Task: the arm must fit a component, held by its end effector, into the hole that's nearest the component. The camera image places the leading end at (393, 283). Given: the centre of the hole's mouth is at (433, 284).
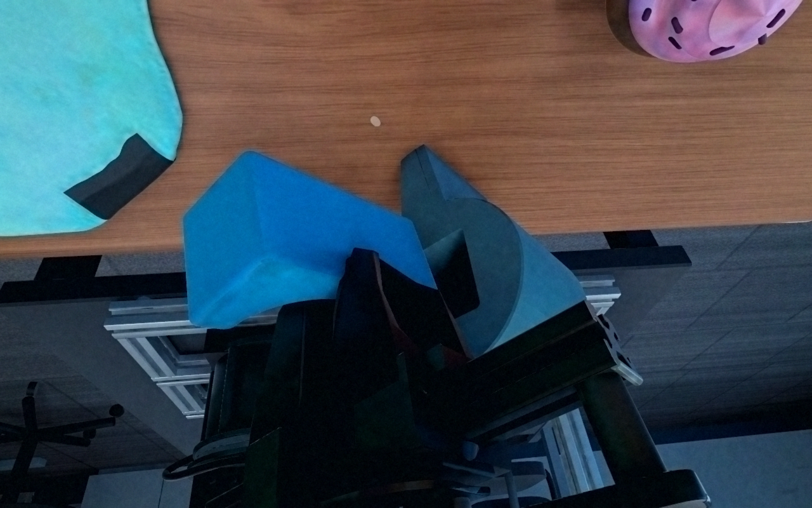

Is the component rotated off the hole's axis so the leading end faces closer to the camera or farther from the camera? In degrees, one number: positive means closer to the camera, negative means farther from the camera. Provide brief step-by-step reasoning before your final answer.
If it were straight, the component would be seen about 49° from end-on
It's seen about 41° from end-on
Its back end leans 49 - 41 = 8° closer to the camera, so its leading end points farther from the camera
Final answer: -8
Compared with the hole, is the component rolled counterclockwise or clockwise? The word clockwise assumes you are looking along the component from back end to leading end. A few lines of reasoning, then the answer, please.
Across its leading end, its midline runs from (380, 244) to (407, 327)
Matched to the hole, that would run from (383, 242) to (404, 328)
So it's rolled about 5° counterclockwise
Final answer: Counterclockwise
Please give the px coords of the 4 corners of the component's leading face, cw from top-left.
(350, 266), (413, 219), (445, 303), (372, 348)
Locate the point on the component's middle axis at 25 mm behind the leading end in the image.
(334, 265)
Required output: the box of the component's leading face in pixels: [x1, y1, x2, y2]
[350, 219, 445, 348]
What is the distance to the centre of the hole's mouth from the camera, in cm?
15.5 cm
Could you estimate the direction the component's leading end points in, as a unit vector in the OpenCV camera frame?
[0.61, 0.24, 0.76]
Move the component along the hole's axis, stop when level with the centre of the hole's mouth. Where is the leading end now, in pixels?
(425, 300)
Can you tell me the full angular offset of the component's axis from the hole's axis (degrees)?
11
